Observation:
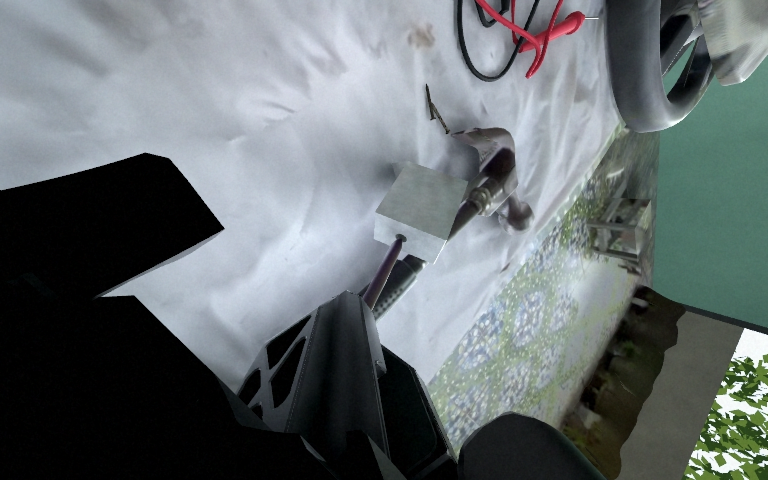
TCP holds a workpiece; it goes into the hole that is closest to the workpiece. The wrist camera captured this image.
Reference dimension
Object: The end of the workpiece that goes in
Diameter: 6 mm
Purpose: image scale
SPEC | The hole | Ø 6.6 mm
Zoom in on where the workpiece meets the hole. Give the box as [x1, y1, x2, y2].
[340, 220, 440, 320]
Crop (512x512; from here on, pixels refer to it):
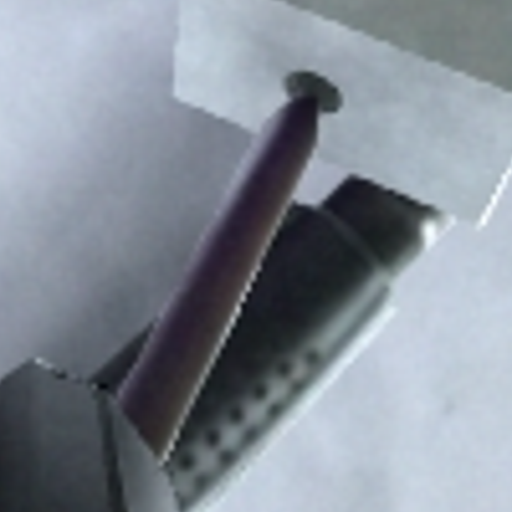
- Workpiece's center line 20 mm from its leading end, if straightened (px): [227, 254]

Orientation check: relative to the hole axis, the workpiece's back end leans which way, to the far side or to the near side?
Near side

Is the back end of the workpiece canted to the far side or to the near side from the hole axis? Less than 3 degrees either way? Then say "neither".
Near side
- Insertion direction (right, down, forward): [0.42, -0.73, 0.54]
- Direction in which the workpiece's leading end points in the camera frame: [0.39, -0.68, 0.62]
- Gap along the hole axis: 1.1 mm
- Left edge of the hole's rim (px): [283, 78]
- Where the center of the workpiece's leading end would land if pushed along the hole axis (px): [311, 93]
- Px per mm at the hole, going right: 9.6
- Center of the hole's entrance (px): [312, 92]
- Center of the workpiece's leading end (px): [307, 100]
